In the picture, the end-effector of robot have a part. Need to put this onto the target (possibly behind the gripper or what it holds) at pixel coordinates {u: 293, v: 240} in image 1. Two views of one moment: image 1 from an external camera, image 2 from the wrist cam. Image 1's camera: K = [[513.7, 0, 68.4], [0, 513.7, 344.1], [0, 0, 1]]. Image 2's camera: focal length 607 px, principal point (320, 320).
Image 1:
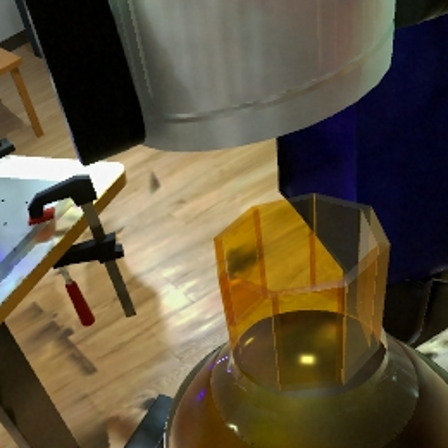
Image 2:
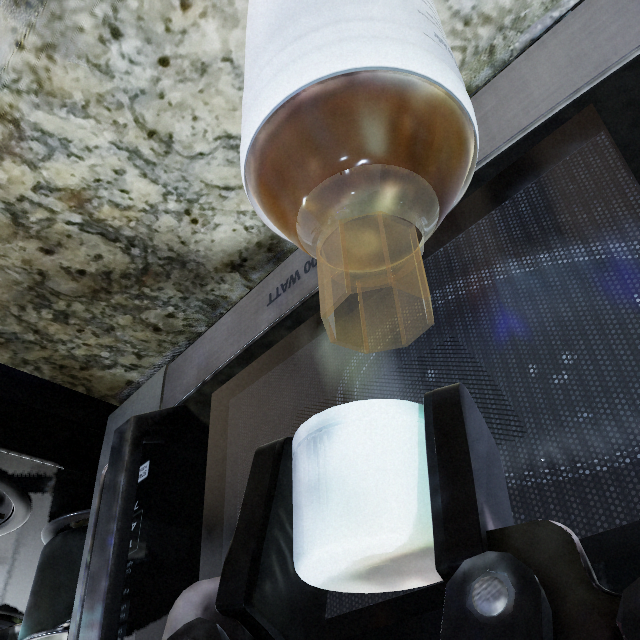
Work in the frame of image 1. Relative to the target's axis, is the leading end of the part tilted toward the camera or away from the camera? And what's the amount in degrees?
Toward, 1 degree

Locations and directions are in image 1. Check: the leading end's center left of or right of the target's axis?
Left

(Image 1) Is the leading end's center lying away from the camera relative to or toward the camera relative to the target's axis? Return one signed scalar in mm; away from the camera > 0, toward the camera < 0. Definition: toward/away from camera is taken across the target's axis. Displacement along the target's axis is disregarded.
-2.8

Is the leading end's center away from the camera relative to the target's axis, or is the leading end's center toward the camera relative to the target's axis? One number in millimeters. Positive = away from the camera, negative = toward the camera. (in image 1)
-2.8
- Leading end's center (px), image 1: (243, 83)
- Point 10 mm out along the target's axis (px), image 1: (290, 184)
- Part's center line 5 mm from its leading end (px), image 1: (238, 38)
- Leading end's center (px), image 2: (370, 439)
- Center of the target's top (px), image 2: (378, 320)
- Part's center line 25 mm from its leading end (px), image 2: (386, 573)
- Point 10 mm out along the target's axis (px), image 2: (383, 358)
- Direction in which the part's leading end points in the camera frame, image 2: [-0.06, -0.78, 0.63]
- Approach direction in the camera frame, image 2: [-0.06, -0.78, 0.62]
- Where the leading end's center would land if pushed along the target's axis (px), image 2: (357, 330)
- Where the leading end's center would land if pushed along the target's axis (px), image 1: (261, 256)
